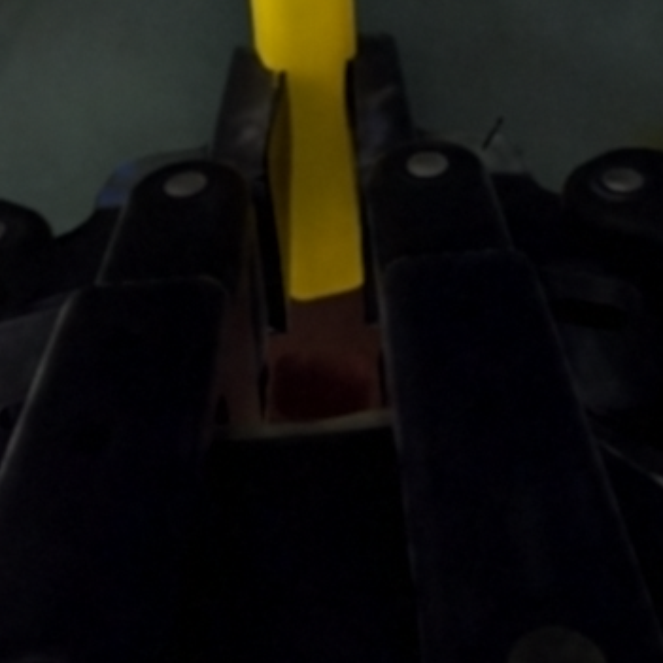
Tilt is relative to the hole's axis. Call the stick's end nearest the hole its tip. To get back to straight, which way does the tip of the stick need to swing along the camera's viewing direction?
Toward the camera
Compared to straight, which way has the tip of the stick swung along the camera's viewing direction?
Away from the camera
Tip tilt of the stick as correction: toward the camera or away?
As correction, the tip should be tilted 2° toward the camera.
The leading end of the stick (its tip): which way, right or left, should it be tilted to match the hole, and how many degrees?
Left, 6°
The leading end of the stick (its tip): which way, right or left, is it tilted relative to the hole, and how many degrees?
Right, 6°
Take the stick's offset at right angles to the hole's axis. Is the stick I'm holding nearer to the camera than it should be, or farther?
It's farther than it should be.
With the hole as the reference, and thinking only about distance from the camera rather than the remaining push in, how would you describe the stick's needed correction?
Closer to the camera
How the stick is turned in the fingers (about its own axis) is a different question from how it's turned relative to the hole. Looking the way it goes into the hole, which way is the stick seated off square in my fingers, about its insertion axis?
Counterclockwise
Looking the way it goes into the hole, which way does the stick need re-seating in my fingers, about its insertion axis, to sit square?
Clockwise
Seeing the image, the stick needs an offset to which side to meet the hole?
The right
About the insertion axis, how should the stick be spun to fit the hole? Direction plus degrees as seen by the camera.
CW 13°
